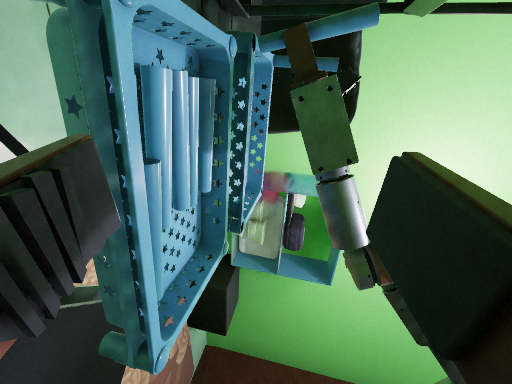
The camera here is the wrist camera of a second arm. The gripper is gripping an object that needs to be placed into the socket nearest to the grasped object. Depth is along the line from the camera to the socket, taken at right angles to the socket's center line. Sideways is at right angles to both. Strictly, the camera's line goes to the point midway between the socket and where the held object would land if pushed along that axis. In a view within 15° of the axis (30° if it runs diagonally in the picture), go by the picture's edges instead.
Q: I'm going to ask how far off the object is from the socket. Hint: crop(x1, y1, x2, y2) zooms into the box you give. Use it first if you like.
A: crop(220, 0, 320, 100)
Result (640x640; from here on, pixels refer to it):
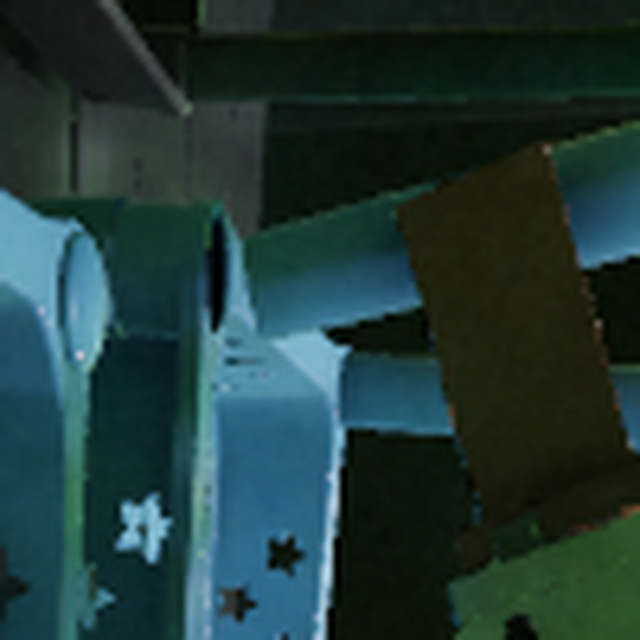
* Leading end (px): [249, 292]
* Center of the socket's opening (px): [217, 272]
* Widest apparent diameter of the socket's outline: 120 px
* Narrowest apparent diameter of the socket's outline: 23 px
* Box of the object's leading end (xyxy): [237, 238, 260, 344]
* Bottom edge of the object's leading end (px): [259, 344]
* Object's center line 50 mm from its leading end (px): [518, 221]
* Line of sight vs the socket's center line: 77°
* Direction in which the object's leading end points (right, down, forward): [-0.97, 0.12, 0.22]
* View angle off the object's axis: 83°
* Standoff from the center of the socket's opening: 7 mm
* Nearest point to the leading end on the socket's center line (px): [254, 274]
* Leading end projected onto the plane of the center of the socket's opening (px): [213, 290]

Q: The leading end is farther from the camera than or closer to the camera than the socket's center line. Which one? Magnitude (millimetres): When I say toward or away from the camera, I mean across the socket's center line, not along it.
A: Can't tell exactly from this view: probably between 21 mm closer and 2 mm farther. A closer look or another angle would help.

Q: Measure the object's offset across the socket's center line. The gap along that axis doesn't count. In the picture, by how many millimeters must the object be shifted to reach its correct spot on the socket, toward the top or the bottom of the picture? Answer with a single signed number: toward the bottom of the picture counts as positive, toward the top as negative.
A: -3 mm

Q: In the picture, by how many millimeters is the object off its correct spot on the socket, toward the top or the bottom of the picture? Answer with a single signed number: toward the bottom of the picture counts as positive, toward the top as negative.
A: +3 mm
